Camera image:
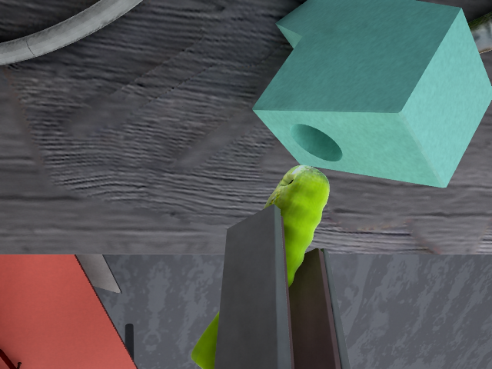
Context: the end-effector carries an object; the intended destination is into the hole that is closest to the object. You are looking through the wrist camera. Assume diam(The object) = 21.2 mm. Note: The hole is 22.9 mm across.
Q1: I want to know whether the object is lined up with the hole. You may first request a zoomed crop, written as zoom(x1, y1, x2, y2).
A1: zoom(230, 80, 400, 250)
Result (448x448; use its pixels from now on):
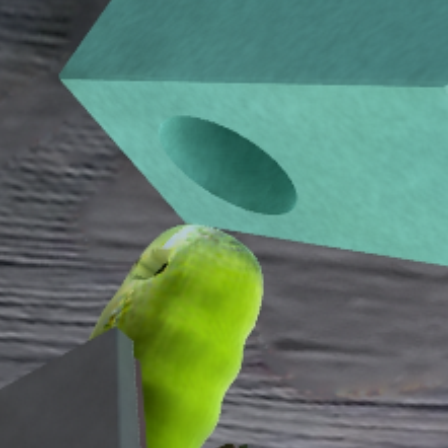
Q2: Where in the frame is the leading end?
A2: (220,241)
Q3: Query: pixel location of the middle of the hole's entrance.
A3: (226,167)
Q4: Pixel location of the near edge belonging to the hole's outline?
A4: (243,136)
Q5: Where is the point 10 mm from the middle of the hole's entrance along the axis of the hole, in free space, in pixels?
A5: (192,221)
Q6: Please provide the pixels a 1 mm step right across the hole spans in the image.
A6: 6.8
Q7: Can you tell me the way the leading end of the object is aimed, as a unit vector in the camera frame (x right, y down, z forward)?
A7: [0.46, -0.85, 0.25]
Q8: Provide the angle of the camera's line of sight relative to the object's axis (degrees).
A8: 70°
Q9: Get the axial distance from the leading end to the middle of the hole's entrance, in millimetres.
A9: 11.6 mm
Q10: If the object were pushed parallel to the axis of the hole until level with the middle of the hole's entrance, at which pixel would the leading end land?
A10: (261,176)
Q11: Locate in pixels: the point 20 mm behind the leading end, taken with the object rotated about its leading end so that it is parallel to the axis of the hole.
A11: (148,358)
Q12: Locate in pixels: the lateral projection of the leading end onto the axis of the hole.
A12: (186,229)
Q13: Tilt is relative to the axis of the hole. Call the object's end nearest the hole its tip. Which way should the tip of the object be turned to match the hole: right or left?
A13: Right
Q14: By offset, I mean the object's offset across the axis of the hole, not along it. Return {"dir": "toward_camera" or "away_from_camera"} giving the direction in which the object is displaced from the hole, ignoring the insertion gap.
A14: {"dir": "toward_camera"}
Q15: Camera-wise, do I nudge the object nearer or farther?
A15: farther
